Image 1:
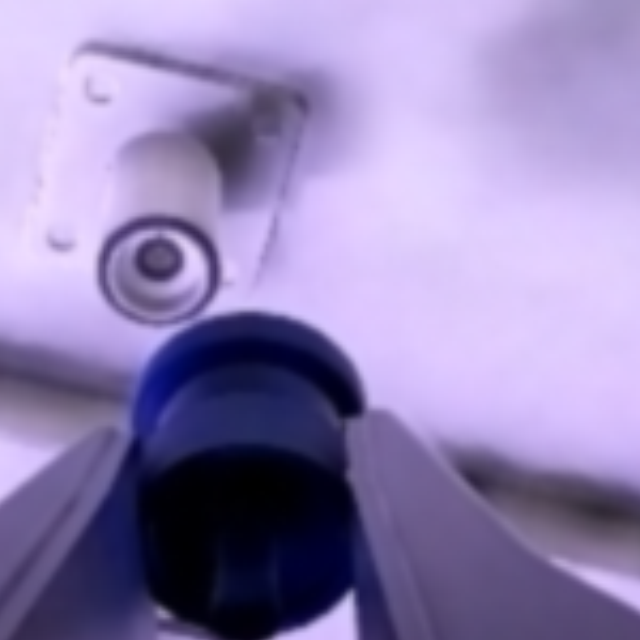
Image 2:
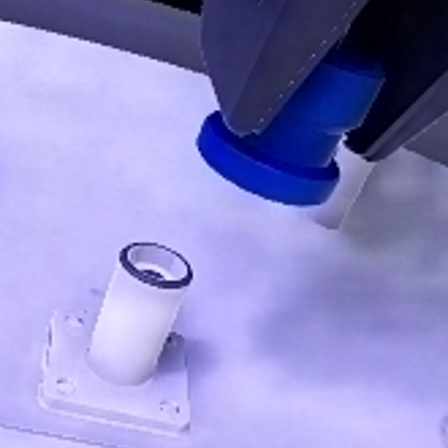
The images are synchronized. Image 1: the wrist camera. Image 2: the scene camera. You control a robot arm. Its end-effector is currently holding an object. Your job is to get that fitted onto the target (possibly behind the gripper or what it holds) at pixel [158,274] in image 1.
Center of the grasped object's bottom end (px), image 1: (250, 410)
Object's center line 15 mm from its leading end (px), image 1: (251, 552)
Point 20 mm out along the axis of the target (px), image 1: (149, 428)
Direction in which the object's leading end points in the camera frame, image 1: [0.06, -0.59, 0.80]
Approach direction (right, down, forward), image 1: [0.05, -0.58, 0.81]
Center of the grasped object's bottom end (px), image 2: (262, 169)
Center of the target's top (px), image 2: (157, 261)
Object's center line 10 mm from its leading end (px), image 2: (303, 85)
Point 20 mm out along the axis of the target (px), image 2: (223, 99)
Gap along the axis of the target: 14.3 mm
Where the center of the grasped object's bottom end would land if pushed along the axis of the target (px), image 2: (212, 278)
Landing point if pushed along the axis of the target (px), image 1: (247, 302)
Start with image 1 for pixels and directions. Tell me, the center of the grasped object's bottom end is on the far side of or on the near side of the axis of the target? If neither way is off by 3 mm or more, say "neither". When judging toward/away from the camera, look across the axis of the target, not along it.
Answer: neither
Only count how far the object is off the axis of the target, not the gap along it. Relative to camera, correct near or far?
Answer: Near
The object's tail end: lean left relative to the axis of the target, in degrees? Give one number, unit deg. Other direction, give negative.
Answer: 0
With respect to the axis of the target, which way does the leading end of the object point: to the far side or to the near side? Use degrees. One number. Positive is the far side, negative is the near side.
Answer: -1
